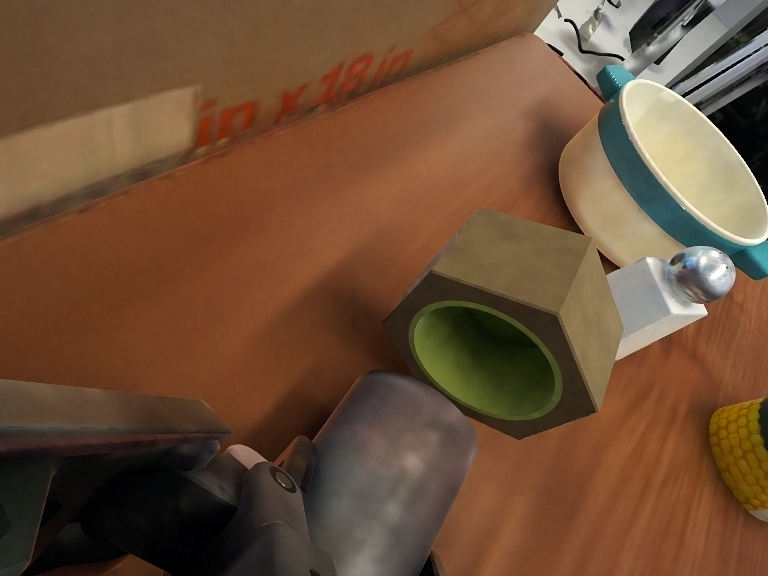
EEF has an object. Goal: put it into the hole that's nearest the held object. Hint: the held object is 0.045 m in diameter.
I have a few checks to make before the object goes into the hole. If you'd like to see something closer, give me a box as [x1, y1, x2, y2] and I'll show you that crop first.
[270, 136, 710, 576]
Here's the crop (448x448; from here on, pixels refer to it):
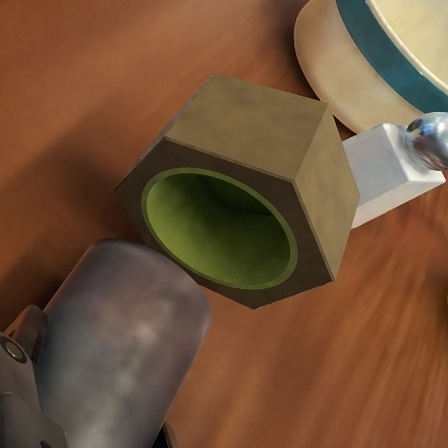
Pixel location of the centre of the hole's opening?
[213, 232]
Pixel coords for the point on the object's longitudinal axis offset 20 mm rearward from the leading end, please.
[114, 341]
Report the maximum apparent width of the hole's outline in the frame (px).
157
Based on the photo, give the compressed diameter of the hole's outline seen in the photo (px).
93
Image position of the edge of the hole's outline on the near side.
[241, 188]
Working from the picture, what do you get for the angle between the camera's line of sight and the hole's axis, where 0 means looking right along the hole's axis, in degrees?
52
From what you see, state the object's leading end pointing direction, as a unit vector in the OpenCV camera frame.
[0.51, -0.59, 0.62]
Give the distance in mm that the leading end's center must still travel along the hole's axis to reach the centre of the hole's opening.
18 mm
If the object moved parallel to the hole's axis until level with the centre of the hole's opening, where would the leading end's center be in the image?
[171, 247]
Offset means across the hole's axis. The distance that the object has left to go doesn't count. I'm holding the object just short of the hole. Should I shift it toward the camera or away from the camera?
I should shift it toward the camera.
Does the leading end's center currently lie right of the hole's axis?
no
